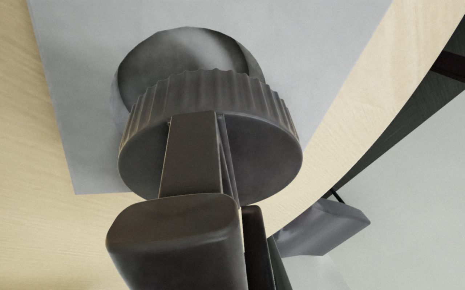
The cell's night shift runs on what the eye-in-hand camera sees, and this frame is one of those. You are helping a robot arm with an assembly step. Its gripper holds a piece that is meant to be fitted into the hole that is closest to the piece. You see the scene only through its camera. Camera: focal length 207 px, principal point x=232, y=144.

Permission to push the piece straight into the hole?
Not yet. Tilt the piece's rear end 12° right and 9° to the near side, pivoting on its leading end. Move the piece 3 mm left and 7 mm to the near side. Then push it straight in.
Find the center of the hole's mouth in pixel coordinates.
x=196, y=112
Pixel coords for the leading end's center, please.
x=212, y=137
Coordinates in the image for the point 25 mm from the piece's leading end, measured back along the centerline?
x=215, y=188
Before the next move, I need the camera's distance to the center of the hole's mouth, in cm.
10.0 cm
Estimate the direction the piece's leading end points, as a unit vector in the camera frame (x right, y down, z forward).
[-0.10, -0.78, 0.62]
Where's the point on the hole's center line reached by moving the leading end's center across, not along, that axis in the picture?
x=201, y=128
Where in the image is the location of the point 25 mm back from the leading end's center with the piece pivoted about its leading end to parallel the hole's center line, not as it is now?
x=228, y=179
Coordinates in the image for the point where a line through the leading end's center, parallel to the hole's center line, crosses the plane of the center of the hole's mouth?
x=207, y=121
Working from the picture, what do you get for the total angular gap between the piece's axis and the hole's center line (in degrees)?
16°
